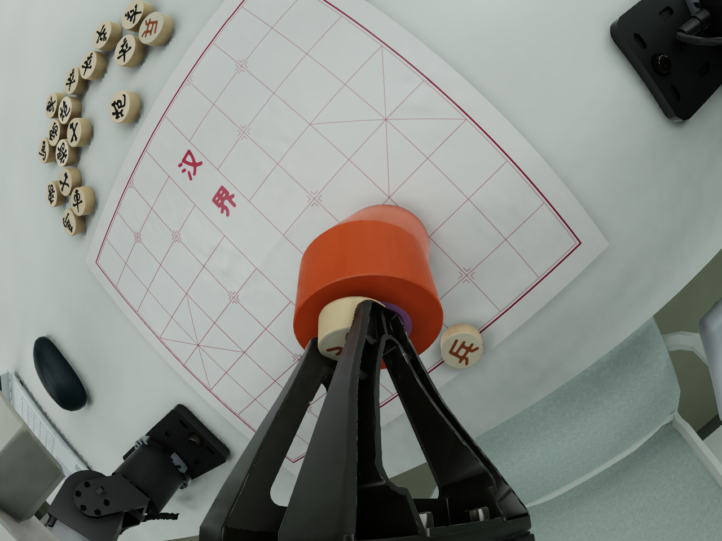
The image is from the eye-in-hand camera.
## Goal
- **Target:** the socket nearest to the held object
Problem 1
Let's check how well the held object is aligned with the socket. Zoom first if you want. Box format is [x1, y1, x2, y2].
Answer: [250, 220, 430, 400]
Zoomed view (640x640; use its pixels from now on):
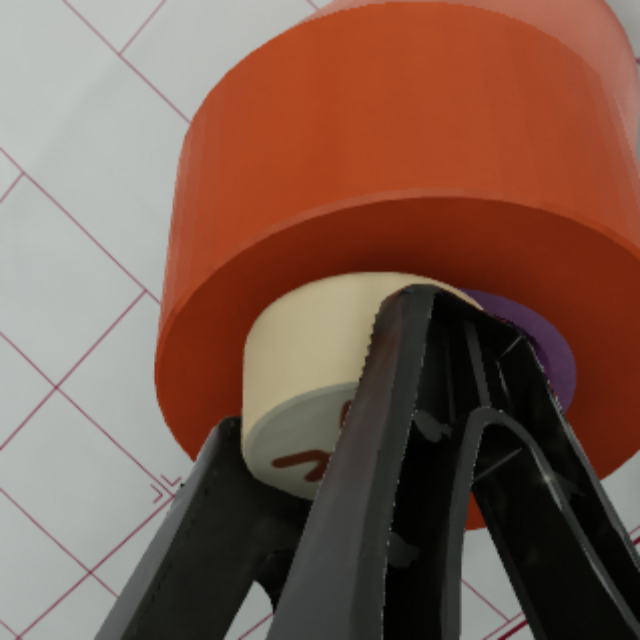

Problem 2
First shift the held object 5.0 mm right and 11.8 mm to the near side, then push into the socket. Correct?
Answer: No. That move goes the wrong way. Tilt the held object's back end 6 degrees to the near side, pivoting on its leading end. Shift the held object 5.0 mm right and 11.8 mm to the far side. Then push it straight in.
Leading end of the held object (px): (371, 346)
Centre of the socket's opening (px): (424, 393)
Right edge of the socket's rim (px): (553, 383)
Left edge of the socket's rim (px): (294, 401)
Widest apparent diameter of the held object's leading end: 253 px
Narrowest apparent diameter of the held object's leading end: 147 px
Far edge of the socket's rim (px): (427, 468)
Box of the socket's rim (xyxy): [294, 305, 552, 469]
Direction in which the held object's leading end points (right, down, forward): [-0.05, -0.73, 0.68]
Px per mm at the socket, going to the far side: 5.9
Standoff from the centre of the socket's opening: 3.2 mm
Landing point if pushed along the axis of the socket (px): (370, 322)
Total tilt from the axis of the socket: 6 degrees
